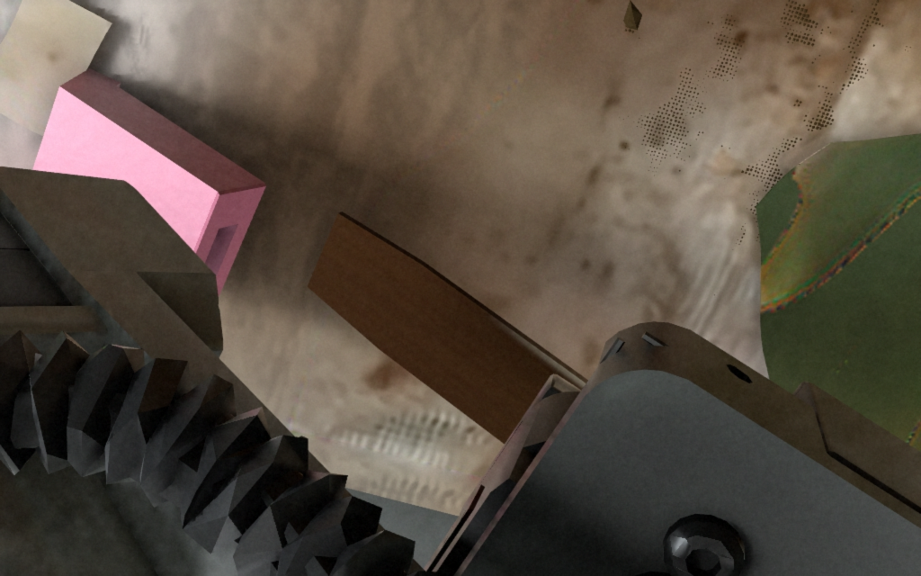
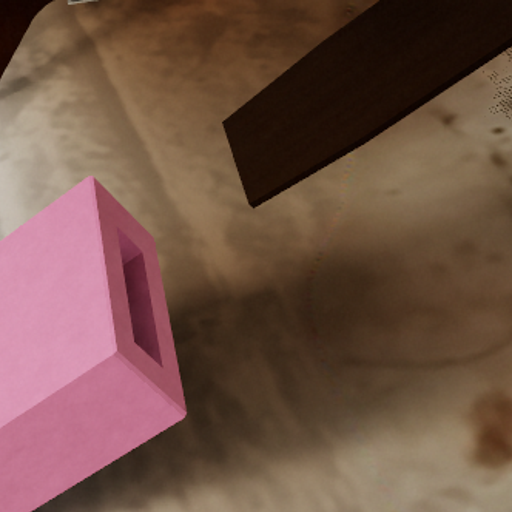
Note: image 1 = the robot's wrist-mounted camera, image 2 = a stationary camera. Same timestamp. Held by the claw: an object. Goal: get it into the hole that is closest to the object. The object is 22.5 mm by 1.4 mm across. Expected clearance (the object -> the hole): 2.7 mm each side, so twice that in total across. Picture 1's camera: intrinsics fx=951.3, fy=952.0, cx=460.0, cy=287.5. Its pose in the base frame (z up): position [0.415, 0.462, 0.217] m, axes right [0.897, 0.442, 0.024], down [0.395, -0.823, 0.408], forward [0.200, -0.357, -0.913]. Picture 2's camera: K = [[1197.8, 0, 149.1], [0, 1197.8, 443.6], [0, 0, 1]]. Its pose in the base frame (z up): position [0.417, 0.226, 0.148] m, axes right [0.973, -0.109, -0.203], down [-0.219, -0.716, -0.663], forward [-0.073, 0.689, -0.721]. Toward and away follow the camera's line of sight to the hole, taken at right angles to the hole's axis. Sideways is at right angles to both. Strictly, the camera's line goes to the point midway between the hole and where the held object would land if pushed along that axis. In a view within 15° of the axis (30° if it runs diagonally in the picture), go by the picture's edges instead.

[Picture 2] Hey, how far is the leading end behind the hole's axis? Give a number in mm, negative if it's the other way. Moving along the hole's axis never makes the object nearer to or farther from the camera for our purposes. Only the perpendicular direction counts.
18.4

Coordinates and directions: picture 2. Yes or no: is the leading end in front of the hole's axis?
No

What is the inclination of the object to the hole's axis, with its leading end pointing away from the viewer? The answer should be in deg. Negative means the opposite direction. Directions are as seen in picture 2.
3

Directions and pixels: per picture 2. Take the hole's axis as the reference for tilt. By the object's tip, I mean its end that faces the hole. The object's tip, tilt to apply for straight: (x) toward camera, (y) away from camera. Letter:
x

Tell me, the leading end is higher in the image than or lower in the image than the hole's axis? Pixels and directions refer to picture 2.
Higher

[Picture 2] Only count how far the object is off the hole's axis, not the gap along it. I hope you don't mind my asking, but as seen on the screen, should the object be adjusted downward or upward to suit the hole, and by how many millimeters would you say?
Downward, 7.9 mm

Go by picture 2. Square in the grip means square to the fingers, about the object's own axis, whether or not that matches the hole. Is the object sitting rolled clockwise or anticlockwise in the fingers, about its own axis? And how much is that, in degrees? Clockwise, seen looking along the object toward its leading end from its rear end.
Anticlockwise, 12 deg

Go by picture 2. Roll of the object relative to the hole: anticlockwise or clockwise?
Anticlockwise
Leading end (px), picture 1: [324, 249]
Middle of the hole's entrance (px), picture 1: [205, 282]
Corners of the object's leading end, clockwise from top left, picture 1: [338, 212], [342, 210], [310, 285], [306, 287]
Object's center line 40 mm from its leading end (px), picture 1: [481, 366]
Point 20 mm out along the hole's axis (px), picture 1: [279, 333]
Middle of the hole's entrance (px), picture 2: [138, 294]
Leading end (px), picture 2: [237, 164]
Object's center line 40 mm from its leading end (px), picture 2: [460, 9]
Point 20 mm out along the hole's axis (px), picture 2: [246, 221]
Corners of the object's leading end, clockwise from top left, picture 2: [221, 121], [226, 126], [253, 209], [248, 204]
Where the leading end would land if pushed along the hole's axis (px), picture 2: [140, 232]
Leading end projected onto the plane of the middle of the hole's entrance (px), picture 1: [249, 200]

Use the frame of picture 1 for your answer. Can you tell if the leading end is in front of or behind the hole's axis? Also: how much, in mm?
In front, 5.7 mm

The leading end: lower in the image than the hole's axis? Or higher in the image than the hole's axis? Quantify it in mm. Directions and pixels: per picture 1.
Higher, 19.2 mm

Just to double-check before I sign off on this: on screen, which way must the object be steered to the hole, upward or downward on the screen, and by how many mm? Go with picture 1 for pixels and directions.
Downward, 19.2 mm
